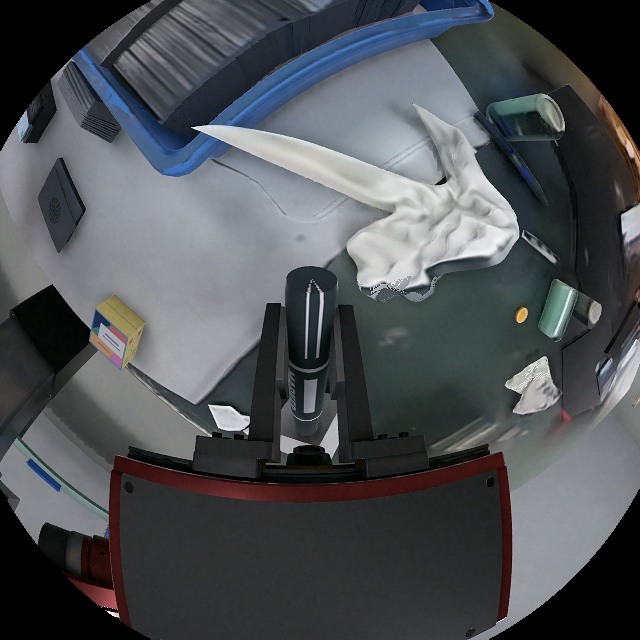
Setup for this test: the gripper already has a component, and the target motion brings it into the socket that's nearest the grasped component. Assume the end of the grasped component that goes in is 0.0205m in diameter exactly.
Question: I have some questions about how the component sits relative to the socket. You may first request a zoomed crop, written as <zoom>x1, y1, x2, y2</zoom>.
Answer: <zoom>220, 330, 350, 460</zoom>
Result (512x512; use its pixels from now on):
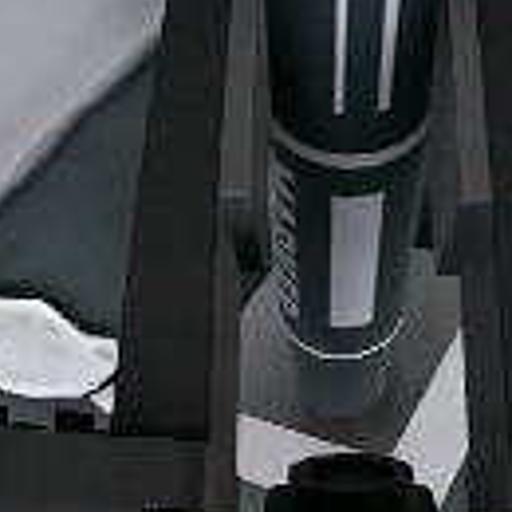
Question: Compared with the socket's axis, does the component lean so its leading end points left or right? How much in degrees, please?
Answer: Left, 10°
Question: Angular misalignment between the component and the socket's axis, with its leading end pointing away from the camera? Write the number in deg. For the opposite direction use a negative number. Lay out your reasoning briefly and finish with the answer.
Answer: Leading end at (338, 374)
50 mm back along its center line: (342, 256)
If it were straight, that would be at (269, 206)
The difference has a component of 58.8 px towards the camera
At about 3.72 px/mm, that's 58.8 / 3.72 = 15.8 mm
Its tail end leans asin(15.8 / 50) = 18° that way, so its leading end points away from the camera
=> 18
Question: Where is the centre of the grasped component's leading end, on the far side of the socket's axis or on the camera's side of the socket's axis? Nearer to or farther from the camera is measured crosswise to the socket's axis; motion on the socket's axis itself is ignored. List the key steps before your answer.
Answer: Leading end at (338, 374), socket at (349, 378)
Gap along the axis ≈ 9.1 mm
Pushed straight in, it lands at (348, 399)
Its miss has a component of 19.8 px towards the camera
Scale that way ≈ 3.42 px/mm
Offset = 19.8 / 3.42 = 5.8 mm
=> Camera's side
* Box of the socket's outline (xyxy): [298, 337, 402, 421]
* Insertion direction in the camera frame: [0.21, 0.86, 0.46]
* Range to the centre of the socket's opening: 22.4 cm
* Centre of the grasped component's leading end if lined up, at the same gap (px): (339, 353)
